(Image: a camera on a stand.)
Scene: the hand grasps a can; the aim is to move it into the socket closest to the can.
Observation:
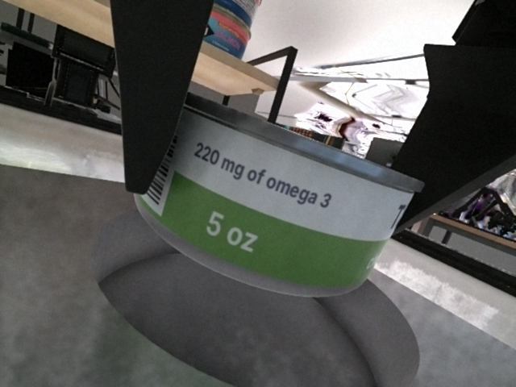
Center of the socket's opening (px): x=259, y=261
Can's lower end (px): x=253, y=222
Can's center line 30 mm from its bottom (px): x=283, y=145
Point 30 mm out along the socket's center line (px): x=294, y=163
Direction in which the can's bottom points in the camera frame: [-0.35, 0.90, 0.25]
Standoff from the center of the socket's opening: 0.46 cm
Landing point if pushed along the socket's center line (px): x=249, y=233

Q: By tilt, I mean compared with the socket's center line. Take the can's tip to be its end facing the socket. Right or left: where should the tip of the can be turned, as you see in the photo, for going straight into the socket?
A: right

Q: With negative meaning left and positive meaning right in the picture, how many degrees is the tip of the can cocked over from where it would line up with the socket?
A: -2.4°

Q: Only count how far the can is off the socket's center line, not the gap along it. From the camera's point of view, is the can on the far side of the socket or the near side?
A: The far side

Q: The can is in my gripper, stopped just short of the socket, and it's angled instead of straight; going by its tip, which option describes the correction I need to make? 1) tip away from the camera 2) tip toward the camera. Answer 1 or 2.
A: 2

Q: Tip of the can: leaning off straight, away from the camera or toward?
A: Away
